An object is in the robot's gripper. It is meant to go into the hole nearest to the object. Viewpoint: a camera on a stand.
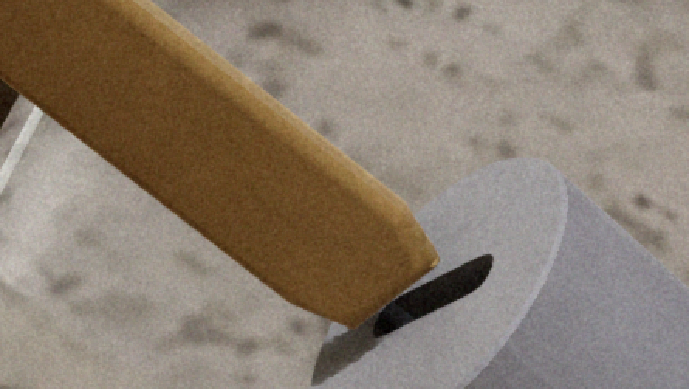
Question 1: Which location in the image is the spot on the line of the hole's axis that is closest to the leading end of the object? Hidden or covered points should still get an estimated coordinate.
[413, 280]

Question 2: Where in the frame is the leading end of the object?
[397, 293]

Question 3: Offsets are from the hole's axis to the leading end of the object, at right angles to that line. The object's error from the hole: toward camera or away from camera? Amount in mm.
Away from camera, 1.2 mm.

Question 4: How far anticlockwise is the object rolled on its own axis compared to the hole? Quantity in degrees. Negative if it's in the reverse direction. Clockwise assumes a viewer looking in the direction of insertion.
16

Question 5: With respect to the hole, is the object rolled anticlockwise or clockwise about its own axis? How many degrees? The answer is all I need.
16° anticlockwise

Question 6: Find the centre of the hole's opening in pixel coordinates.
[431, 295]

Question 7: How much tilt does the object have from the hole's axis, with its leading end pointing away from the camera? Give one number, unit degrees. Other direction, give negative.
0

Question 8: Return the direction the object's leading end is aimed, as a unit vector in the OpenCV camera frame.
[0.68, 0.61, 0.42]

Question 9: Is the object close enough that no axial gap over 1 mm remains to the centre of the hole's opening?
No

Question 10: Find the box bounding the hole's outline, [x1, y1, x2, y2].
[373, 254, 492, 337]

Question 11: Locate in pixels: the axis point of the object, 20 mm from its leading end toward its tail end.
[268, 187]

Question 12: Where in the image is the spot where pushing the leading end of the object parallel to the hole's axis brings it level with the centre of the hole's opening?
[415, 308]
